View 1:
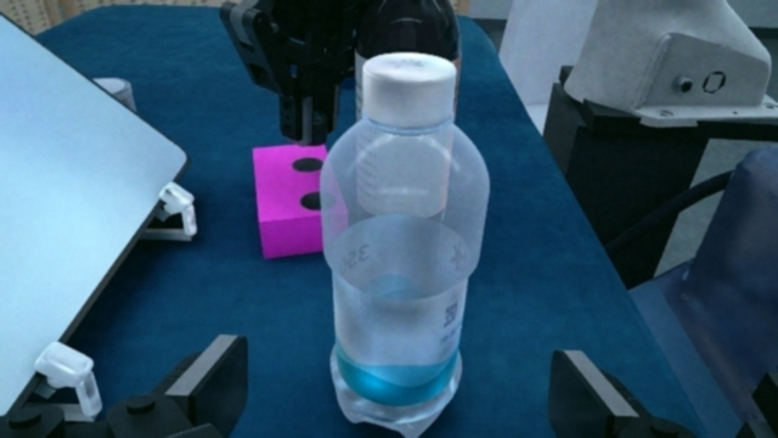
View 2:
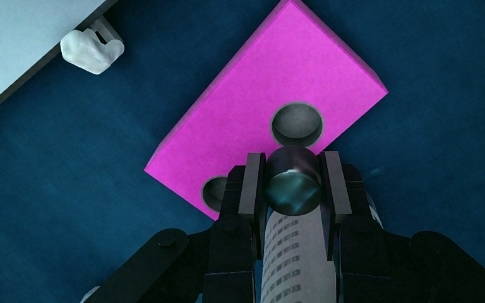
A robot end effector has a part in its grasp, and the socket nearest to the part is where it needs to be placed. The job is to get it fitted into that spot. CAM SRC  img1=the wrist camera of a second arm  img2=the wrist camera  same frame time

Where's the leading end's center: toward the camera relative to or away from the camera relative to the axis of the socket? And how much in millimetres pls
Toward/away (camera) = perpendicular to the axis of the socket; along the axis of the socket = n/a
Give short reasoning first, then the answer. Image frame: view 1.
View 1: leading end at (311, 139), socket at (308, 164)
View 2: leading end at (292, 167), socket at (297, 126)
Let g be the gap along the axis, d the offset away from view 1's camera, and s the offset to the right in view 1
s ≈ 3.9 mm
In view 1 it looks 18.2 mm out along the axis: 0.89 g + 0.46 d = 18.2
In view 2 it looks -2.8 mm across the axis (right is positive): 0.79 d + 0.61 s = -2.8
Solving: g = 23.8 mm, d = -6.6 mm
Final answer: Toward, 6.6 mm

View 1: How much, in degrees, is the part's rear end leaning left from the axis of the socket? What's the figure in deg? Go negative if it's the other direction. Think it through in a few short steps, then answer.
Leading end at (311, 139)
10 mm back along its center line: (311, 126)
If it were straight, that would be at (310, 126)
The difference has a component of 0.9 px right
At about 1.4 px/mm, that's 0.9 / 1.4 = 0.6 mm
Its rear end leans asin(0.6 / 10) = 3° that way, so its leading end points left
Final answer: -3

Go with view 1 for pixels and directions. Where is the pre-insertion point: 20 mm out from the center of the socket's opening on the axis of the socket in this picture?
(306, 140)

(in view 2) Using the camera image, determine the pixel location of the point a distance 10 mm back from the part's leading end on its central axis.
(292, 182)

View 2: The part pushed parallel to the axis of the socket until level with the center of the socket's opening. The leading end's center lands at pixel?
(291, 140)

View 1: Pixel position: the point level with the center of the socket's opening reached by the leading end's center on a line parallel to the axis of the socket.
(313, 168)

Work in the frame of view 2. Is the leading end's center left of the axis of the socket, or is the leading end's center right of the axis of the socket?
Left

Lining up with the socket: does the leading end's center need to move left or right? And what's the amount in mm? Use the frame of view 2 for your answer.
Right, 2.7 mm

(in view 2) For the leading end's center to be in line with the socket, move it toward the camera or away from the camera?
Toward

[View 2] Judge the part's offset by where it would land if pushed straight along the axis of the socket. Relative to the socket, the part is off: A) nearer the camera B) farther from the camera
B
